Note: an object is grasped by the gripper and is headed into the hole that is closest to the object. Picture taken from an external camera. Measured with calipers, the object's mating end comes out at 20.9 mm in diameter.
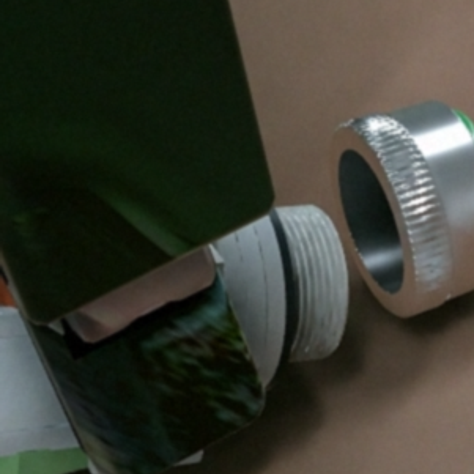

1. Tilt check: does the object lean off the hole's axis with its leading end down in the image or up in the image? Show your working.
Leading end at (317, 281)
30 mm back along its center line: (102, 301)
If it were straight, that would be at (106, 354)
The difference has a component of 51.4 px up in the image
At about 7.72 px/mm, that's 51.4 / 7.72 = 6.7 mm
Its tail end leans asin(6.7 / 30) = 13° that way, so its leading end points down in the image
=> Down

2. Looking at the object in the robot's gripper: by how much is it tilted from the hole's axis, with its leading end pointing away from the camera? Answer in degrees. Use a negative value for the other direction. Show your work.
If it were straight, the object would be seen about 74° from end-on
It's seen about 67° from end-on
Its tail end leans 74 - 67 = 7° closer to the camera, so its leading end points farther from the camera
=> 7

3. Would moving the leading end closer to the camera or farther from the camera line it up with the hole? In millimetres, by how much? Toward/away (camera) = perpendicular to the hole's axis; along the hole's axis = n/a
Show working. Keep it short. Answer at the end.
Leading end at (317, 281), hole at (370, 221)
Gap along the axis ≈ 11.2 mm
Pushed straight in, it lands at (391, 255)
Its miss has a component of 9.2 px closer to the camera
Scale that way ≈ 2.22 px/mm
Offset = 9.2 / 2.22 = 4.1 mm
=> Farther, 4.1 mm
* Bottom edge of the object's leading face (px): (326, 358)
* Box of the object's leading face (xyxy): [287, 204, 349, 358]
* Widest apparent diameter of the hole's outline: 151 px
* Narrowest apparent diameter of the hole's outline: 46 px
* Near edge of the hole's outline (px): (393, 213)
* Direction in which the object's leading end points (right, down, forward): [0.86, -0.05, 0.51]
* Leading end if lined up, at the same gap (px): (296, 246)
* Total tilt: 15 deg
